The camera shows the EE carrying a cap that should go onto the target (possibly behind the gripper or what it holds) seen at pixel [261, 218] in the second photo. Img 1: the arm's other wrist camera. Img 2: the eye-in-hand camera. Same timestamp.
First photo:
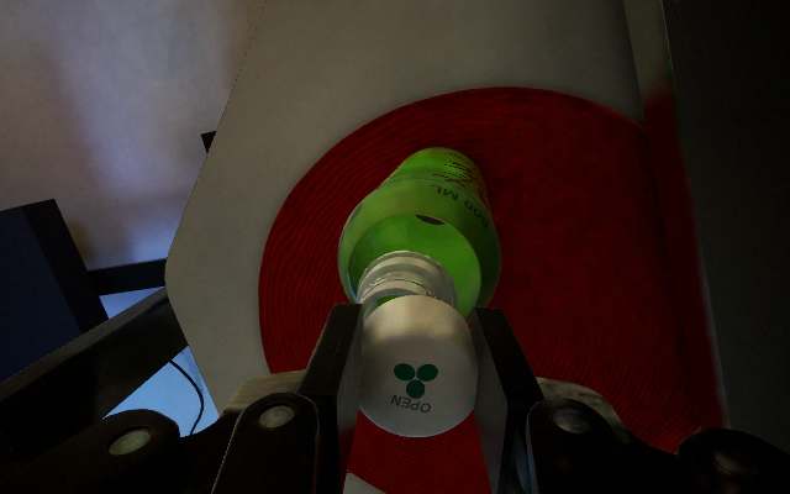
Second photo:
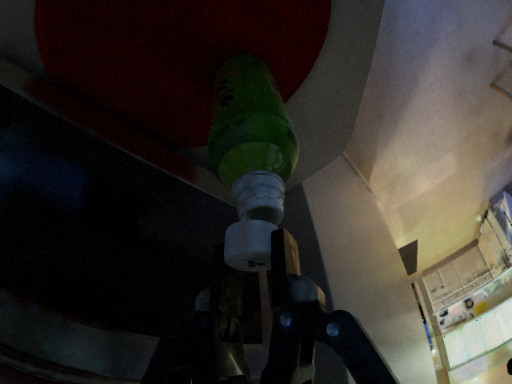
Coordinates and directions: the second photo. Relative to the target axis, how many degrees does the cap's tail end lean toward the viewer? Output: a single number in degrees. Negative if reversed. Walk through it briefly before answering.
Leading end at (253, 233)
10 mm back along its center line: (253, 249)
If it were straight, that would be at (254, 249)
The difference has a component of 0.4 px away from the viewer
At about 0.88 px/mm, that's 0.4 / 0.88 = 0.5 mm
Its tail end leans asin(0.5 / 10) = 3° that way, so its leading end points toward the viewer
So: -3

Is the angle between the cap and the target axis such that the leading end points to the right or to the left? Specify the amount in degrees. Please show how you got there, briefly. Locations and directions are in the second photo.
Leading end at (253, 233)
10 mm back along its center line: (253, 249)
If it were straight, that would be at (254, 249)
The difference has a component of 2.0 px to the left
At about 1.92 px/mm, that's 2.0 / 1.92 = 1.0 mm
Its tail end leans asin(1.0 / 10) = 6° that way, so its leading end points to the right
So: right, 6°

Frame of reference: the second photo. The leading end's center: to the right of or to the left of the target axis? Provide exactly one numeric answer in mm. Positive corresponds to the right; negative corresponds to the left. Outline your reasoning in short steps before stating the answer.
Leading end at (253, 233), target at (261, 218)
Gap along the axis ≈ 7.5 mm
Pushed straight on, it lands at (252, 221)
Its miss has a component of 9.8 px to the left
Scale that way ≈ 1.8 px/mm
Offset = 9.8 / 1.8 = 5.4 mm
So: -5.4

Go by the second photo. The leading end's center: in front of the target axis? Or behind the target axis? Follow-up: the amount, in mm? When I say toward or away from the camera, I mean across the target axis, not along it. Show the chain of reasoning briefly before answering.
The second photo: leading end at (253, 233), target at (261, 218)
The first photo: leading end at (415, 345), target at (397, 329)
Let g be the gap along the axis, d the offset away from the second photo's camera, and s the offset to the right in the second photo
s ≈ -5.4 mm
In the second photo it looks 7.3 mm out along the axis: 0.82 g + 0.57 d + 0.01 s = 7.3
In the first photo it looks 2.8 mm out along the axis: 0.49 g - 0.86 d - 0.15 s = 2.8
Solving: g = 7.6 mm, d = 2.0 mm
So: behind, 2.0 mm
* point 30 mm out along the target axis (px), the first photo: (377, 396)
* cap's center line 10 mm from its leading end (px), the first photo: (415, 367)
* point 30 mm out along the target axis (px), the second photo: (267, 268)
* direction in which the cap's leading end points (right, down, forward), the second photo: [0.01, -0.78, 0.62]
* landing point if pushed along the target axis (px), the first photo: (418, 331)
